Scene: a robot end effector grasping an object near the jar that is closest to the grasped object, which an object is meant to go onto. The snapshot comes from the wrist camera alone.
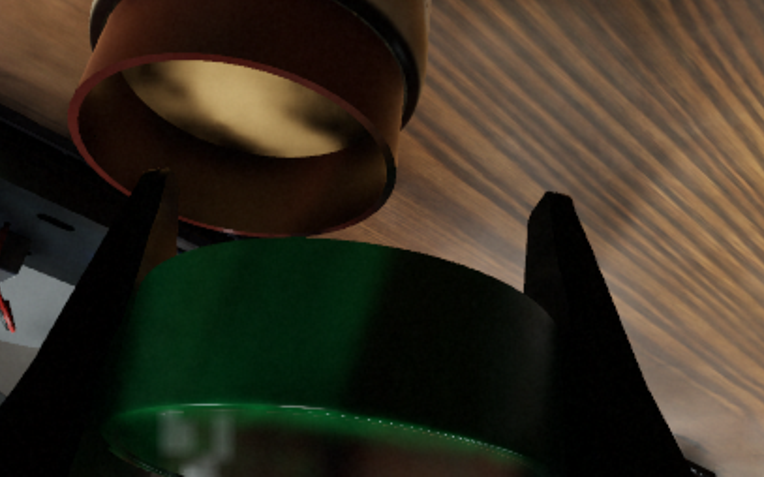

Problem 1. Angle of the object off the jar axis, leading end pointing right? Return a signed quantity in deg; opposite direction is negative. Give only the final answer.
0
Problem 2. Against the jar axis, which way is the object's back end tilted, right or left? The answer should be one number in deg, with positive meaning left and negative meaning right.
0
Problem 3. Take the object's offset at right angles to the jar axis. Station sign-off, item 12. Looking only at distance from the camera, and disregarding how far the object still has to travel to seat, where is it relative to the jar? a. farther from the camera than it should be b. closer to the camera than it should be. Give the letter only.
a
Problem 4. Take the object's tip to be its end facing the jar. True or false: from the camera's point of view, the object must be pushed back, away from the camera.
False
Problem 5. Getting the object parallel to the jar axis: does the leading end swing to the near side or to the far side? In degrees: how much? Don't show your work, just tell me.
1° to the near side
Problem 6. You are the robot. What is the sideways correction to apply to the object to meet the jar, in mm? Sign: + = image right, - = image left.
-25 mm
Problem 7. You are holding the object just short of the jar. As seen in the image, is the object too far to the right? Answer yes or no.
Yes
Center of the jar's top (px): x=233, y=162
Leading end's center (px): x=346, y=335
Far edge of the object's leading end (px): x=321, y=392
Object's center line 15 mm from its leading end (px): x=334, y=434
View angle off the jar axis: 59°
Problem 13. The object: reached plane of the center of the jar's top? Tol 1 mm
No
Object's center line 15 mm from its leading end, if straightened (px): x=334, y=434
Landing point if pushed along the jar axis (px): x=365, y=191
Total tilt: 1°
